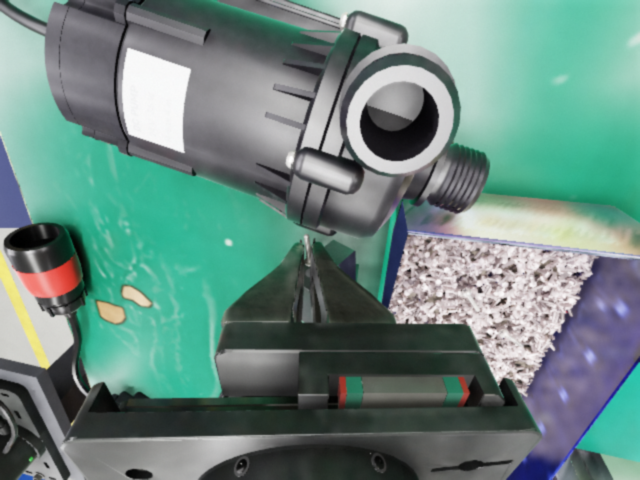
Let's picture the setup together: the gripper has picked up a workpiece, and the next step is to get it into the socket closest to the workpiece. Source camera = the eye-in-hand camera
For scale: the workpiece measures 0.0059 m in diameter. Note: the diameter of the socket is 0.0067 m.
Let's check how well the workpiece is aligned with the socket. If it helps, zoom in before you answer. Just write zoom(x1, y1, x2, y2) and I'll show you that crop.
zoom(280, 210, 380, 310)
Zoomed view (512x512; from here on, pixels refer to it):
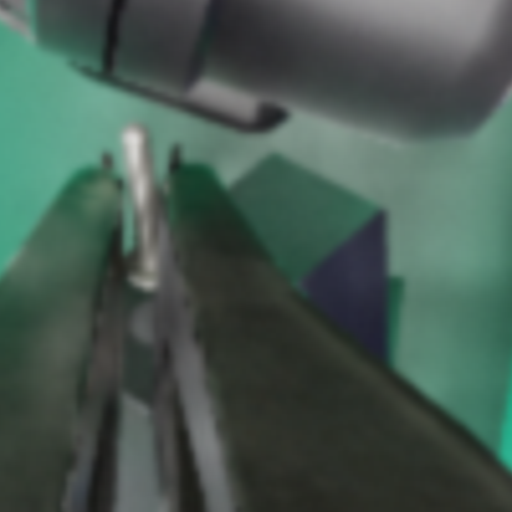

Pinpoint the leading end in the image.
[155, 276]

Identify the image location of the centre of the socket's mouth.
[163, 320]

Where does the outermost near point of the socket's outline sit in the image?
[166, 345]

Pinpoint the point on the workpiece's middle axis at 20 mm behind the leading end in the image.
[133, 123]

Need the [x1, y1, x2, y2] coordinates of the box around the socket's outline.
[129, 296, 197, 345]

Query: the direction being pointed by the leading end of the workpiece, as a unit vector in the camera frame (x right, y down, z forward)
[0.08, 0.75, 0.66]

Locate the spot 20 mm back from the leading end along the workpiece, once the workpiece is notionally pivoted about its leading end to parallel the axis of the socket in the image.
[135, 122]

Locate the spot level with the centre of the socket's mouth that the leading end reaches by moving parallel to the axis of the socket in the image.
[157, 292]

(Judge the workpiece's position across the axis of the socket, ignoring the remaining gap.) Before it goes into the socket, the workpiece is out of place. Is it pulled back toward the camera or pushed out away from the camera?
Pushed out

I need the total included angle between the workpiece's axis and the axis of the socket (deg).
1 deg
